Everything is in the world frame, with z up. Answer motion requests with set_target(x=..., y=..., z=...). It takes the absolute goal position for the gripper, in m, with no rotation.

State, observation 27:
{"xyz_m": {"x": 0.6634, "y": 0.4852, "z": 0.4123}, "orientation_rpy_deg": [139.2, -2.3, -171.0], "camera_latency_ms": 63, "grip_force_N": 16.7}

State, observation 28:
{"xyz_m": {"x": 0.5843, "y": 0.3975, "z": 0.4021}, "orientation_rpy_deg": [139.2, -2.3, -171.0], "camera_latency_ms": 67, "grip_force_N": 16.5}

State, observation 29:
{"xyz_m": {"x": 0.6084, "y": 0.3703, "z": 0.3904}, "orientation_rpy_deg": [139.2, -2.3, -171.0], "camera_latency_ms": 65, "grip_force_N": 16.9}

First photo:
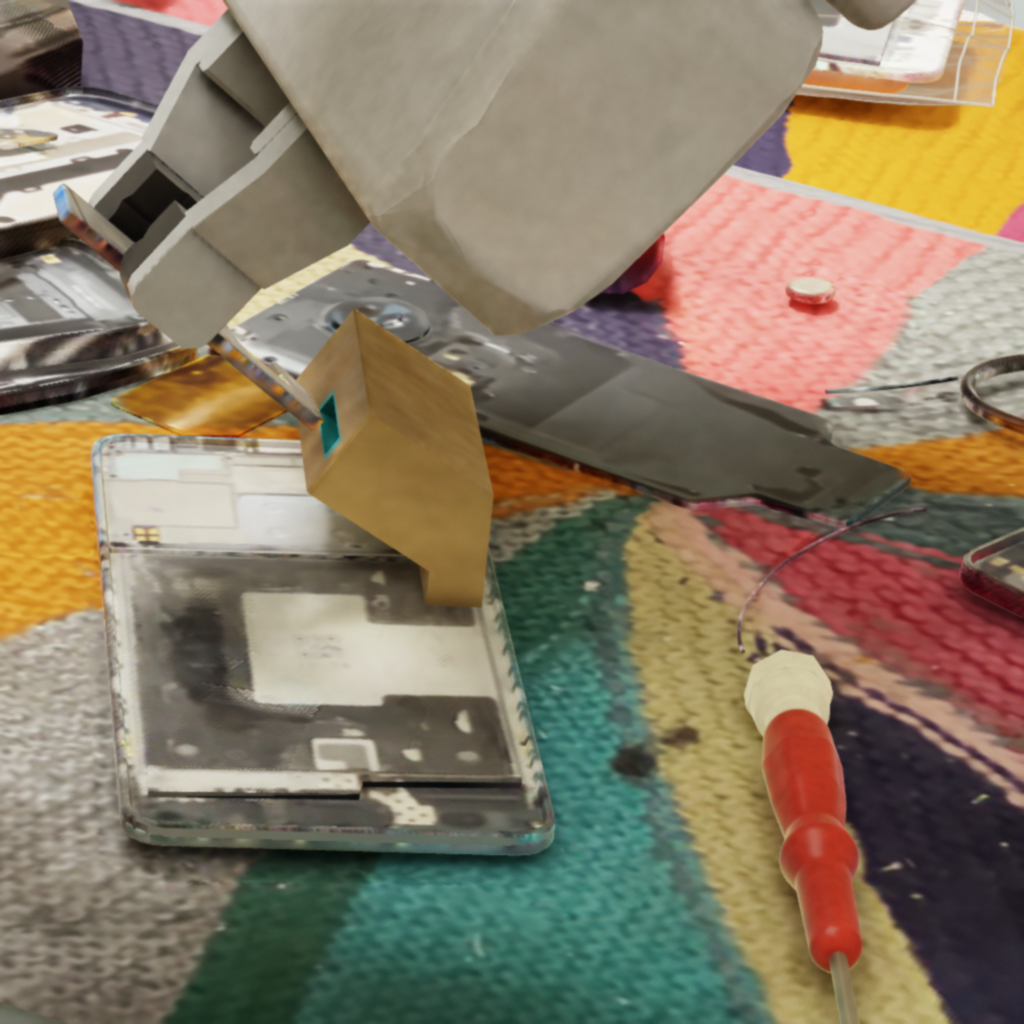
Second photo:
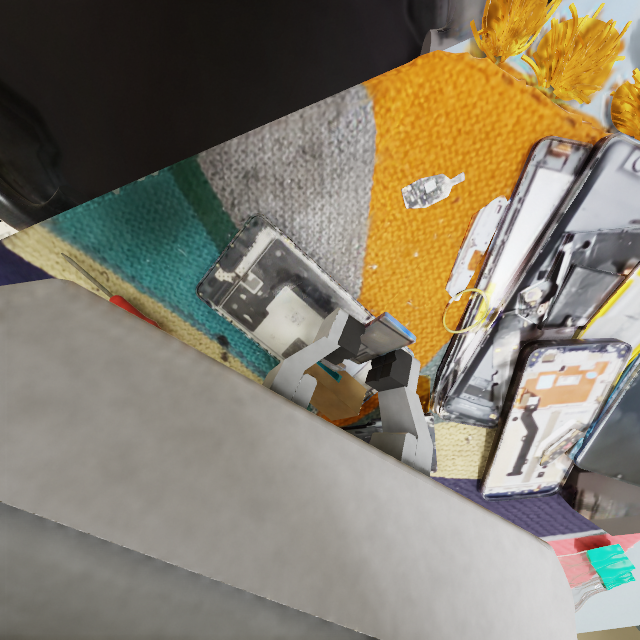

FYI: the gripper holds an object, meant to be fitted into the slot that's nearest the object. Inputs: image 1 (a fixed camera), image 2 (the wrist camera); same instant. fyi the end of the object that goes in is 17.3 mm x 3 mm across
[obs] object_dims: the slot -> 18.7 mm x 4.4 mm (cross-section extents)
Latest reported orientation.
[139.2, -2.3, -171.0]
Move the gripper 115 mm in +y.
set_target(x=0.6084, y=0.4853, z=0.3904)
